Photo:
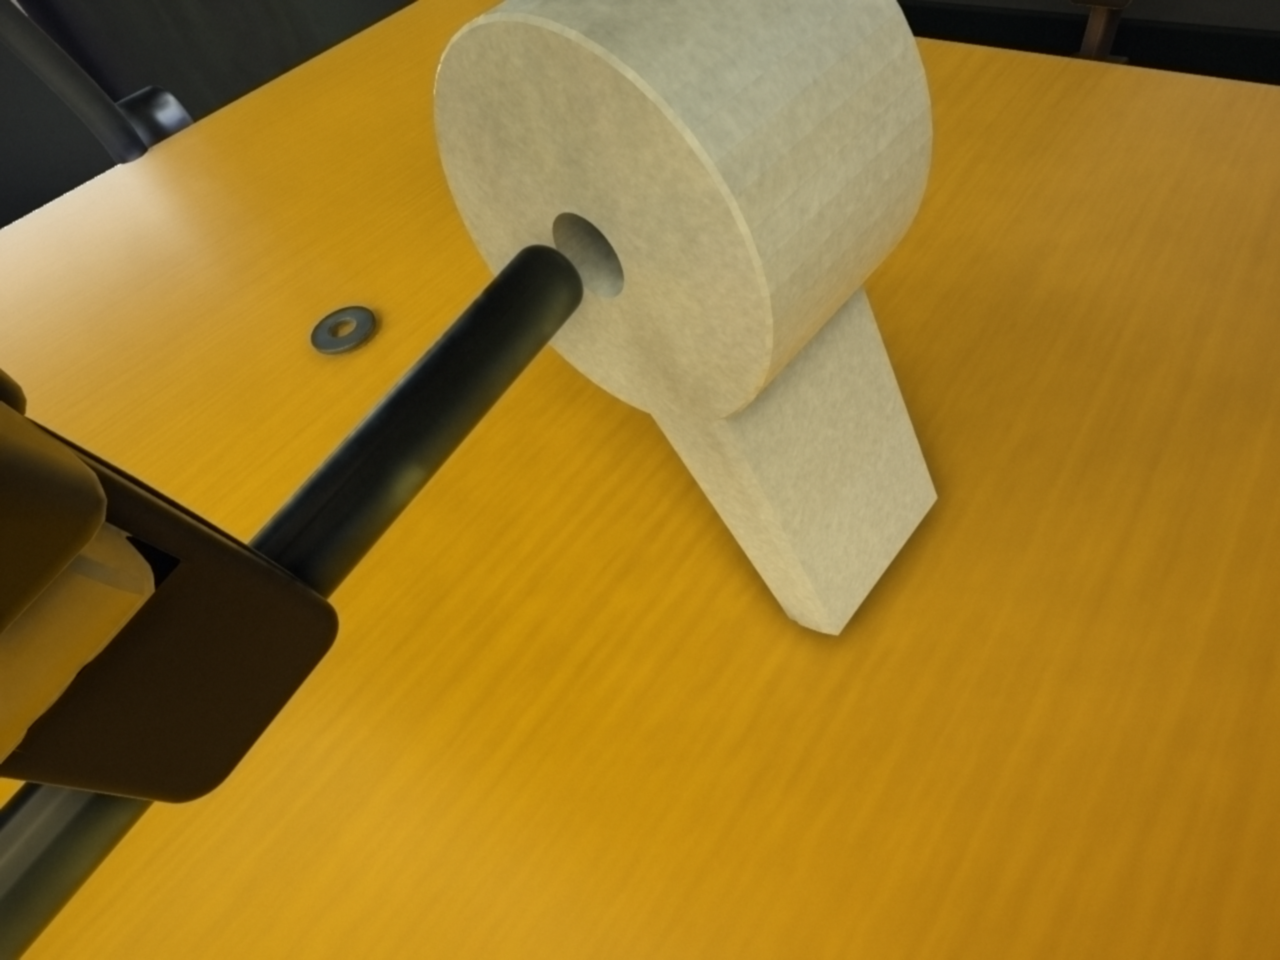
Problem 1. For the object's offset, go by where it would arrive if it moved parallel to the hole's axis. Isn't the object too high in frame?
Yes

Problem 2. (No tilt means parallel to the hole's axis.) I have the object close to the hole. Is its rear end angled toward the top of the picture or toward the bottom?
Bottom

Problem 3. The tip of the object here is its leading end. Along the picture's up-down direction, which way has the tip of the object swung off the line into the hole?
Upward

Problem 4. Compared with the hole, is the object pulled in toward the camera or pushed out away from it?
Pulled in
